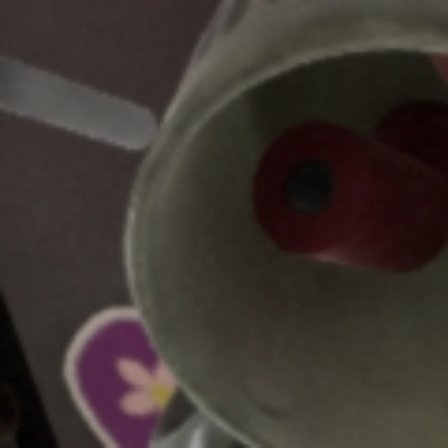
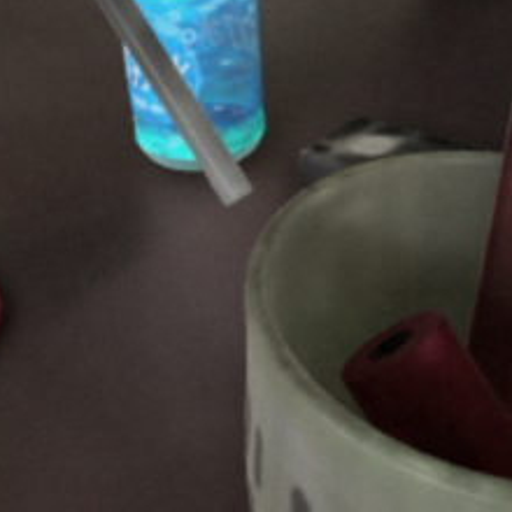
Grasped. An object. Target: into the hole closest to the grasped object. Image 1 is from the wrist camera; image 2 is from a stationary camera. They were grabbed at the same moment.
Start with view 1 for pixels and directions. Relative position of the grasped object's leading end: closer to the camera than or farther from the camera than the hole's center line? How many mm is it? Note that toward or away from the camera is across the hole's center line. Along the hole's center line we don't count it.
10 mm farther
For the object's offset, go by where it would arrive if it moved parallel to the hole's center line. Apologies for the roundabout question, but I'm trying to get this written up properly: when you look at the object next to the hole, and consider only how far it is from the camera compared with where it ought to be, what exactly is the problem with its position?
It's too far from the camera
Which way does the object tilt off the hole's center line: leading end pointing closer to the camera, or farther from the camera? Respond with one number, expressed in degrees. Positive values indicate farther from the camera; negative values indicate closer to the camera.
1
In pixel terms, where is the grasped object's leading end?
(141, 129)
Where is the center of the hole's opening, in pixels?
(309, 187)
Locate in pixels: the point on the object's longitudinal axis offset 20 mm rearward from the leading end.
(61, 102)
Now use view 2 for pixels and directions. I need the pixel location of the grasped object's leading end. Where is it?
(240, 199)
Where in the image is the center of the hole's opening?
(390, 344)
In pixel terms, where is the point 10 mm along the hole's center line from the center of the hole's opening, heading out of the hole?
(363, 301)
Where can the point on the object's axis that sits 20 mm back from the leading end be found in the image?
(187, 114)
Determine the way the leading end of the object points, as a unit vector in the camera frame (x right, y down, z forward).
[0.53, 0.84, -0.06]
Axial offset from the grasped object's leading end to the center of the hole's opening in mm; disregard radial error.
40 mm
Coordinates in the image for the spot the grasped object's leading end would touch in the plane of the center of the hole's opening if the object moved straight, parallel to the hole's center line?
(350, 372)
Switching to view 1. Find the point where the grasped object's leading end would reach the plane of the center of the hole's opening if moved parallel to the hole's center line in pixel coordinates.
(266, 170)
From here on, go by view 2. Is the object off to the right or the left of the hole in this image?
The left
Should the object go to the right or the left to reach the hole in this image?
The right
